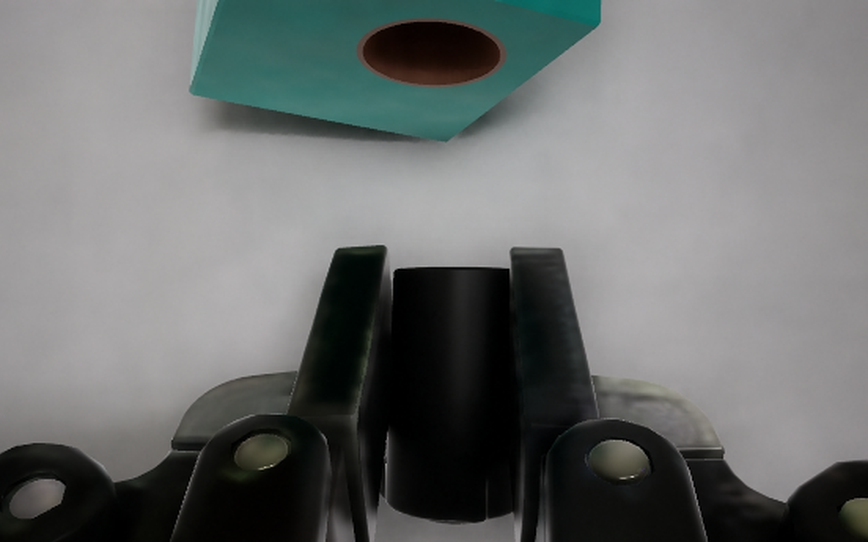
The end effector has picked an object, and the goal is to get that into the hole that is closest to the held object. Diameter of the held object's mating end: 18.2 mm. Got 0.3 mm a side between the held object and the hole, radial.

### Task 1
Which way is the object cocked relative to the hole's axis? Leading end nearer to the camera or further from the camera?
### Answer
nearer
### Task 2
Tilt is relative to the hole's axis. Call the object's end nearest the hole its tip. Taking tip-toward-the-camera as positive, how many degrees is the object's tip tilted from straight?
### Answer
10 degrees
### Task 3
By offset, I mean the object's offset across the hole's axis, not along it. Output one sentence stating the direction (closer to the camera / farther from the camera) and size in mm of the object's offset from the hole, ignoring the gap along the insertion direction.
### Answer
The object is 3.6 mm farther from the camera.
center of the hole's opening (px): x=431, y=55
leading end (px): x=454, y=268
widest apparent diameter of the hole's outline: 138 px
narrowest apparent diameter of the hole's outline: 63 px
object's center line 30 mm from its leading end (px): x=455, y=487
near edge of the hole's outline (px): x=431, y=20
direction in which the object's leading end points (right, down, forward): [0.00, -1.00, -0.03]
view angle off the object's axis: 89°
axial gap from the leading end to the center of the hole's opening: 28.7 mm
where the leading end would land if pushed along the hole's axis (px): x=462, y=68
